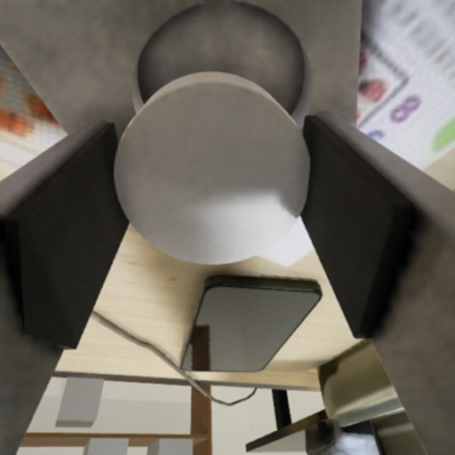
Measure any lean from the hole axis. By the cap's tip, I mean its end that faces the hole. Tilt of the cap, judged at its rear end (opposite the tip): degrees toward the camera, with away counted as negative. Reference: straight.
17.2°
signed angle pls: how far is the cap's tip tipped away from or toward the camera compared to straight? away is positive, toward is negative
+17.2°
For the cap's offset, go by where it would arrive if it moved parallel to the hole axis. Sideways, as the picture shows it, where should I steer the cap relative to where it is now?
Further right
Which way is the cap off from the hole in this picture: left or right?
left
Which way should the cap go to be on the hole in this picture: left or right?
right
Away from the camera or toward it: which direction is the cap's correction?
Toward the camera.
